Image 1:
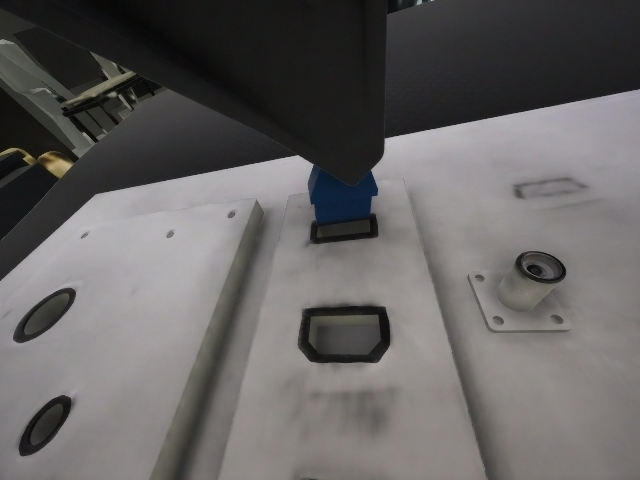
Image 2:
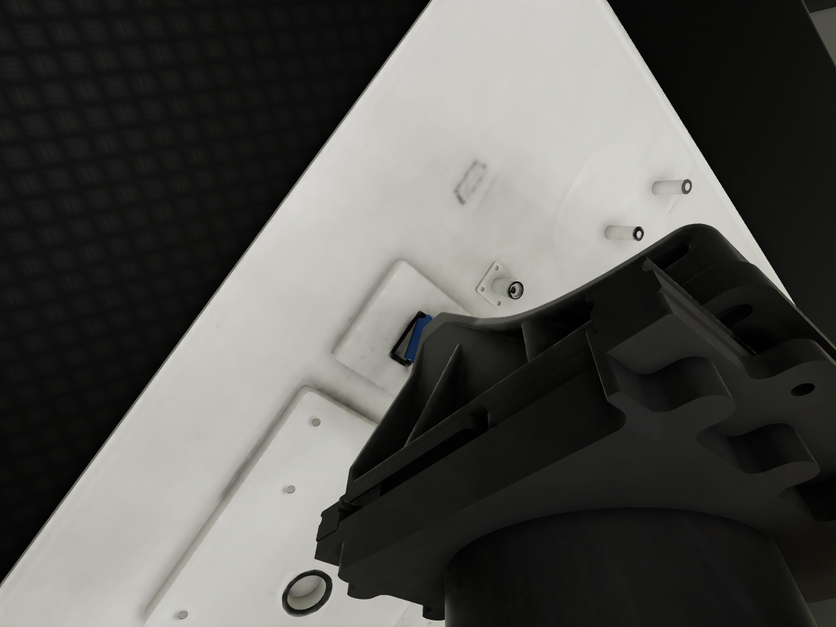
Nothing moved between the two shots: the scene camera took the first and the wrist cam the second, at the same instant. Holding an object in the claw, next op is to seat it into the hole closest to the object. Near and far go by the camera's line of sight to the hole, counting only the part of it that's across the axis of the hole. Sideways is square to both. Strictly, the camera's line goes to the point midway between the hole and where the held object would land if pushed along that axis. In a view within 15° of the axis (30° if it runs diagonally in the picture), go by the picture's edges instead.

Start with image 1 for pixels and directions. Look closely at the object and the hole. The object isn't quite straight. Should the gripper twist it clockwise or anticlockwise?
clockwise
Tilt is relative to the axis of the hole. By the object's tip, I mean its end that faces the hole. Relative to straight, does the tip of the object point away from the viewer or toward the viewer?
toward
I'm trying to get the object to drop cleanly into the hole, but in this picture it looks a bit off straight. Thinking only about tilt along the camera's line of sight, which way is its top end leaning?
Away from the camera
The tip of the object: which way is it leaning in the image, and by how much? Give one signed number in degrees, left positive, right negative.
9.8°
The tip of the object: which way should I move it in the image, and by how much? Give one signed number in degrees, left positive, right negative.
-9.8°
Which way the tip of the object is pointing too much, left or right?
It points too much to the left.
